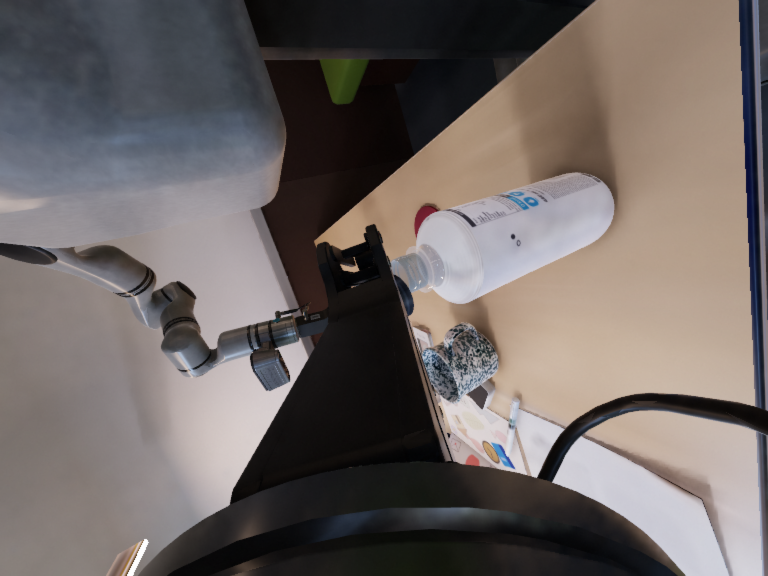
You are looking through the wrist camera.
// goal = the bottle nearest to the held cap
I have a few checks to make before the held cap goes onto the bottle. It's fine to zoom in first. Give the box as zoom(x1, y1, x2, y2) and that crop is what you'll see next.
zoom(350, 240, 450, 340)
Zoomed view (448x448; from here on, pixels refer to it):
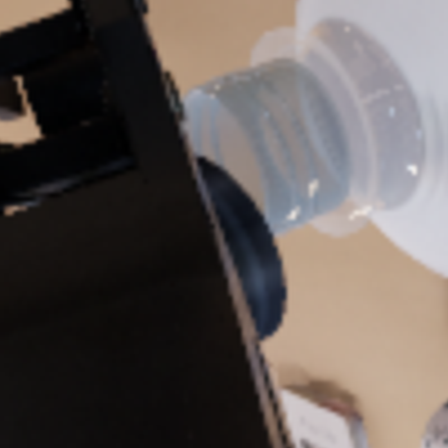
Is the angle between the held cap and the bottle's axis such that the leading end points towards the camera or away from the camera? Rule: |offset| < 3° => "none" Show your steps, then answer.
Leading end at (214, 247)
10 mm back along its center line: (162, 276)
If it were straight, that would be at (155, 271)
The difference has a component of 3.4 px towards the camera
At about 2.53 px/mm, that's 3.4 / 2.53 = 1.3 mm
Its tail end leans asin(1.3 / 10) = 7° that way, so its leading end points away from the camera
Answer: Away
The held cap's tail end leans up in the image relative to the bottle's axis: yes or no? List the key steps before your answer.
Leading end at (214, 247)
10 mm back along its center line: (162, 276)
If it were straight, that would be at (155, 271)
The difference has a component of 6.3 px down in the image
At about 7.0 px/mm, that's 6.3 / 7.0 = 0.9 mm
Its tail end leans asin(0.9 / 10) = 5° that way, so its leading end points up in the image
Answer: No
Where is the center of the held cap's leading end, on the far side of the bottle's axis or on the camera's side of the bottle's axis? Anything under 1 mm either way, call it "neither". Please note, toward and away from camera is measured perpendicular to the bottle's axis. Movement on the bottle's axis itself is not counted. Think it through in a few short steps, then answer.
Leading end at (214, 247), bottle at (218, 167)
Gap along the axis ≈ 4.4 mm
Pushed straight on, it lands at (239, 236)
Its miss has a component of 6.3 px away from the camera
Scale that way ≈ 2.94 px/mm
Offset = 6.3 / 2.94 = 2.1 mm
Answer: Far side
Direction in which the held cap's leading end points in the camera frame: [0.77, -0.40, 0.49]
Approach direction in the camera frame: [0.86, -0.34, 0.37]
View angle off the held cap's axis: 58°
